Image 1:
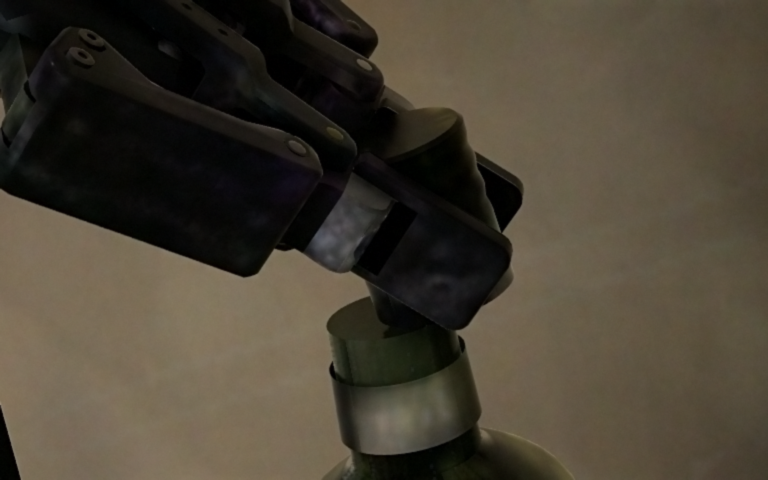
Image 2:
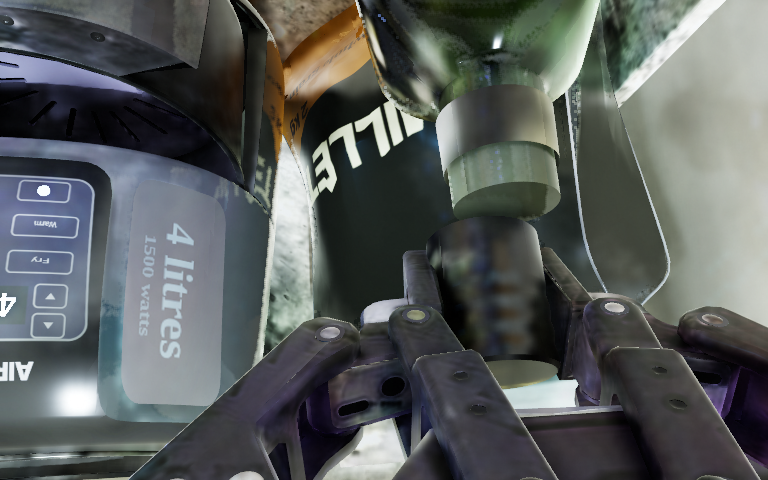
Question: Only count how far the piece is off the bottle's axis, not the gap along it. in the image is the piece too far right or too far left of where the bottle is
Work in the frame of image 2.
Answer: too far left

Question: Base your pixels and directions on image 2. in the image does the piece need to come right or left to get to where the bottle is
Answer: right

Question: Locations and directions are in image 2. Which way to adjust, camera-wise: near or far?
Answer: Near.

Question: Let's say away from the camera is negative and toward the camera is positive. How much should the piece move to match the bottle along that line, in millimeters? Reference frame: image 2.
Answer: +13 mm

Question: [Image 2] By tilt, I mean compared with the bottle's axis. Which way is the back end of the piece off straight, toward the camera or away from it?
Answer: Toward the camera, by 6.8°.

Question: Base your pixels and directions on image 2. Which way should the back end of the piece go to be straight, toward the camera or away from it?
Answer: Away from the camera, by 6.8°.
